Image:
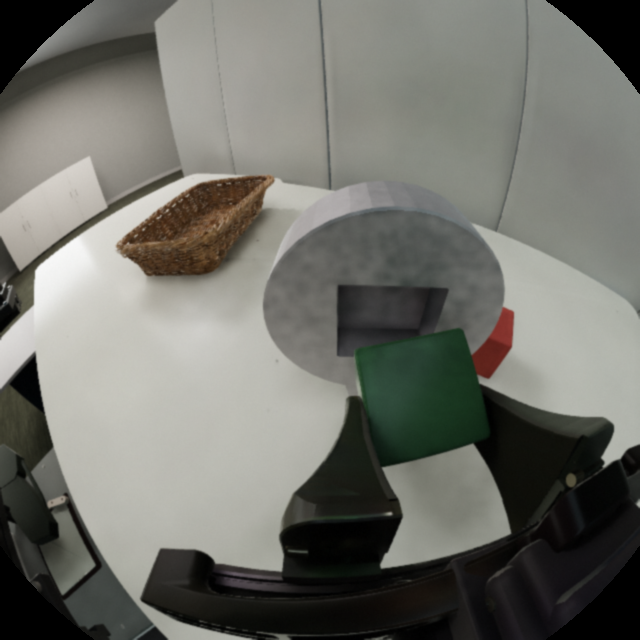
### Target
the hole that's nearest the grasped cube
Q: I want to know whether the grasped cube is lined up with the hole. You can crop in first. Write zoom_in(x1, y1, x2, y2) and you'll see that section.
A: zoom_in(240, 230, 550, 540)
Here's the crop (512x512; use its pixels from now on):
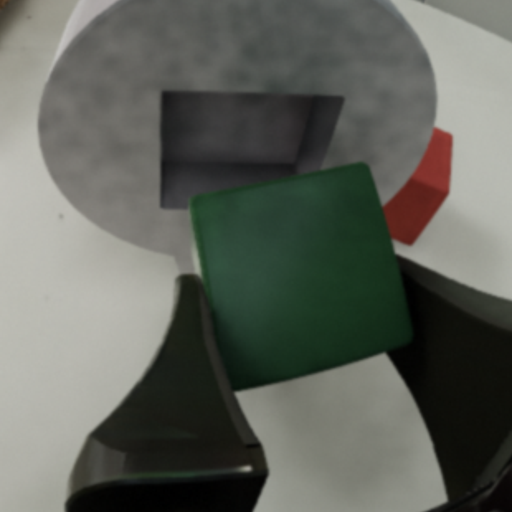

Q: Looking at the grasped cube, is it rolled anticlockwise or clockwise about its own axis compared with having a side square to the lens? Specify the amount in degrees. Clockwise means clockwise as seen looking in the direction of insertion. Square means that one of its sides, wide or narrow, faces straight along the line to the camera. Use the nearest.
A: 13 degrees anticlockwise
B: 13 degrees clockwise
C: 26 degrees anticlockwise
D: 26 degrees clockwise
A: B

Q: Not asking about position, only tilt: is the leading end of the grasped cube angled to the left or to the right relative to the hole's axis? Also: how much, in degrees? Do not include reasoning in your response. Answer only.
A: Left, 6 degrees

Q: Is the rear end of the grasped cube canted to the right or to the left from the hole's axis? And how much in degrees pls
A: Right, 6 degrees

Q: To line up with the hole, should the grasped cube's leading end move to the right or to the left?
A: Left

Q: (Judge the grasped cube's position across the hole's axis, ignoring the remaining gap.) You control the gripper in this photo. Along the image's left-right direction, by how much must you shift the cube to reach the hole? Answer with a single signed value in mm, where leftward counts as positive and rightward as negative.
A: +5.3 mm

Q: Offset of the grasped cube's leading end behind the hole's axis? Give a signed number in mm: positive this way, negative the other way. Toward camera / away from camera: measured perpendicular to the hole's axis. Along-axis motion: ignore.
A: 8.3

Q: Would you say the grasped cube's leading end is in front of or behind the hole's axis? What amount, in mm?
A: Behind, 8.3 mm

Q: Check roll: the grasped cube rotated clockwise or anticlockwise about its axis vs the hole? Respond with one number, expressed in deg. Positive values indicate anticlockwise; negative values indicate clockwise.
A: 5

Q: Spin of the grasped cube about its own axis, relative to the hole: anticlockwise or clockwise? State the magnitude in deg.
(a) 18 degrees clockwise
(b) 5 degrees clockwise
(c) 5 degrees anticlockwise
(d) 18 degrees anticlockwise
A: c

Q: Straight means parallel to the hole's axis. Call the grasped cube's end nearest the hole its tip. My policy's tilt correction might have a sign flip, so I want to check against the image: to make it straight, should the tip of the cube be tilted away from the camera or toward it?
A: The tip should be tilted away from the camera.

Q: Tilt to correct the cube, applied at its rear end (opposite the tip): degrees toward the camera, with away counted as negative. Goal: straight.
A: 21°

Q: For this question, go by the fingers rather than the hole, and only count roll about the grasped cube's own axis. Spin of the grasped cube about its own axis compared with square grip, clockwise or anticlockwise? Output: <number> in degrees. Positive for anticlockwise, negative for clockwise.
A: 7

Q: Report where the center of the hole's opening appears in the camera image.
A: [244, 159]

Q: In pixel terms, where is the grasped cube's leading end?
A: [267, 205]

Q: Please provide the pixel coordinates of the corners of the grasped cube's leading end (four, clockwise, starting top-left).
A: [187, 194], [368, 158], [320, 211], [189, 238]

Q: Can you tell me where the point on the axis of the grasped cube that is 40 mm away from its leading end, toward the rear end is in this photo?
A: [296, 335]

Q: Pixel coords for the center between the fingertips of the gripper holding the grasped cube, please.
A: [290, 293]

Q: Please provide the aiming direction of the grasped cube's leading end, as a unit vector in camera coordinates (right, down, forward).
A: [-0.14, -0.90, 0.42]

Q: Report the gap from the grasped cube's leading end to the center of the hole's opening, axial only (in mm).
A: 12.5 mm

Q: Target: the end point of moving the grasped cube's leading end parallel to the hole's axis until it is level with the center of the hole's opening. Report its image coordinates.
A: [263, 174]

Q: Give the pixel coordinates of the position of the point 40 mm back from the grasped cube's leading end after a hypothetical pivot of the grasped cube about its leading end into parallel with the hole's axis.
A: [282, 329]
